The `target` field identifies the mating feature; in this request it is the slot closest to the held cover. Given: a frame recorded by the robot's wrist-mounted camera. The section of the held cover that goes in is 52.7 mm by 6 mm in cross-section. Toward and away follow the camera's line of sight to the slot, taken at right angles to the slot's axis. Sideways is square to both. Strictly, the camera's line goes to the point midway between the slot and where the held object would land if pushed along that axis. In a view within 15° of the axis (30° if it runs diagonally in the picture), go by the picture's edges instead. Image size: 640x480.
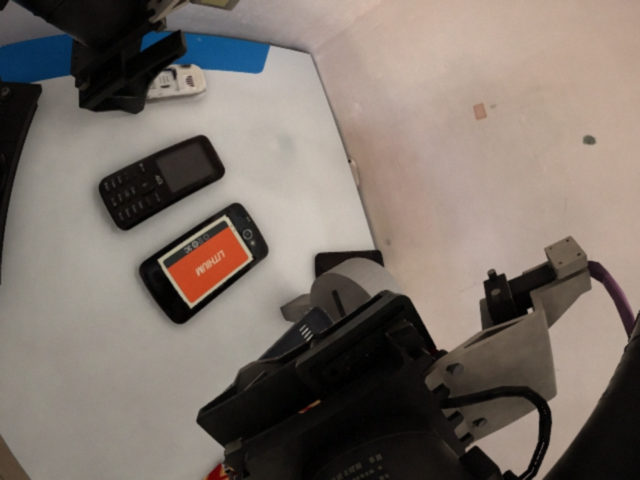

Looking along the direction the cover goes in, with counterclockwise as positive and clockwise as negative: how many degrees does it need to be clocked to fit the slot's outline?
-5°
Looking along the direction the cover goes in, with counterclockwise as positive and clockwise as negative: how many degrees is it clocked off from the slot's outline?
5°
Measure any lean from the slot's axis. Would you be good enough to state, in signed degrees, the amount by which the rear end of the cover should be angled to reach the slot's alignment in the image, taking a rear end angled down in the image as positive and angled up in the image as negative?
-10°
